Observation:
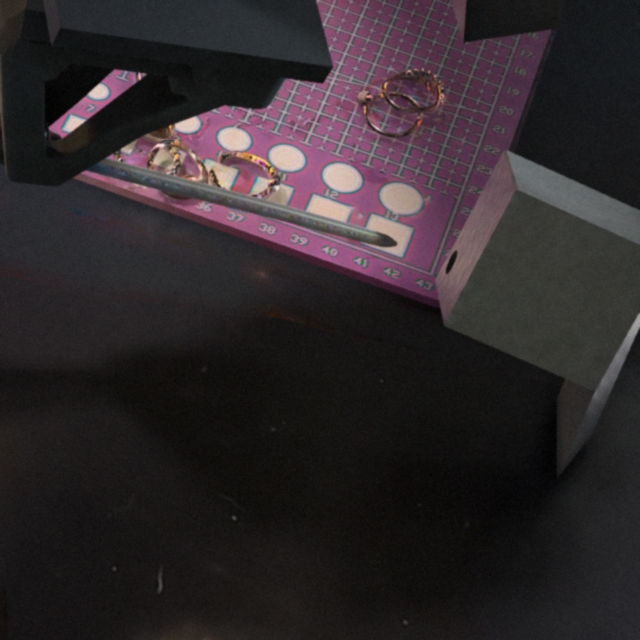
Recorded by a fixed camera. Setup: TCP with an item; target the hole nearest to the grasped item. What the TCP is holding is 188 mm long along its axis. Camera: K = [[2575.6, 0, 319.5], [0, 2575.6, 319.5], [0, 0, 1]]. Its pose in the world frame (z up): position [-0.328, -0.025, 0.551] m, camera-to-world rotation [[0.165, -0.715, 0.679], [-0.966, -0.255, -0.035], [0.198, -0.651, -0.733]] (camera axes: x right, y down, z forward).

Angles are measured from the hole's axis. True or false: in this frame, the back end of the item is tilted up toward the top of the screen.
False
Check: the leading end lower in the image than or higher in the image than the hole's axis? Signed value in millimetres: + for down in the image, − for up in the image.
1.6
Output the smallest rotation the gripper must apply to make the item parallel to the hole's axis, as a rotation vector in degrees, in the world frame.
[-7, 4, -16]
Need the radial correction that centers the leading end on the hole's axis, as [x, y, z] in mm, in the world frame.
[1.2, -0.2, 1.1]
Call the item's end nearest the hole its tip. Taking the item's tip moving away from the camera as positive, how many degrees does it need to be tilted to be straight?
-17°
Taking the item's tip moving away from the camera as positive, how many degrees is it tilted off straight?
17°
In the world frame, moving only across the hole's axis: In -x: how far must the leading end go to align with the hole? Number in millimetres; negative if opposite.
-1.2
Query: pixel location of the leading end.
(396, 244)
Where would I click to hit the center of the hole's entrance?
(451, 262)
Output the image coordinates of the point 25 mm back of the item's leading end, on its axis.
(319, 221)
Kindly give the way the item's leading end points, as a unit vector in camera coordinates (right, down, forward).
[0.86, 0.23, 0.46]
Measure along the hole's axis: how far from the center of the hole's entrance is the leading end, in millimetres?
16.2 mm
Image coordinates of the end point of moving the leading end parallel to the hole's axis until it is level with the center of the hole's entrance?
(449, 267)
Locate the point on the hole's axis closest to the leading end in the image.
(399, 239)
